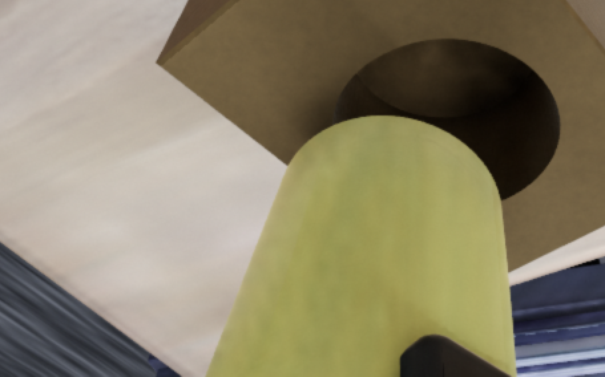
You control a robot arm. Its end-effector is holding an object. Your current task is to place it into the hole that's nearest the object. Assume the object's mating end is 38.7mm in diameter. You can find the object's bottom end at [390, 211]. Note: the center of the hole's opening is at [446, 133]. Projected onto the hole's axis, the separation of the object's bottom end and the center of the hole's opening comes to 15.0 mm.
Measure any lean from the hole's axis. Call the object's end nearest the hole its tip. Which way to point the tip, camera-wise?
Toward the camera.
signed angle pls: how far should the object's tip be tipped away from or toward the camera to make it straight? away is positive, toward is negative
-10°
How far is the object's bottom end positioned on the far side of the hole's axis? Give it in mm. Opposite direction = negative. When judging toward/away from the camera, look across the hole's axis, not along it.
5
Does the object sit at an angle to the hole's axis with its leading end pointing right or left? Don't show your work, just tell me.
Right
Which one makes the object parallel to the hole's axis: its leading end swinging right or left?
Left
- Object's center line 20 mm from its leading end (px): [381, 292]
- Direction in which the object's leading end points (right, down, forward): [0.05, -0.48, 0.88]
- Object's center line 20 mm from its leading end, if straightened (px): [385, 308]
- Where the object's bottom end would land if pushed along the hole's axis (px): [393, 152]
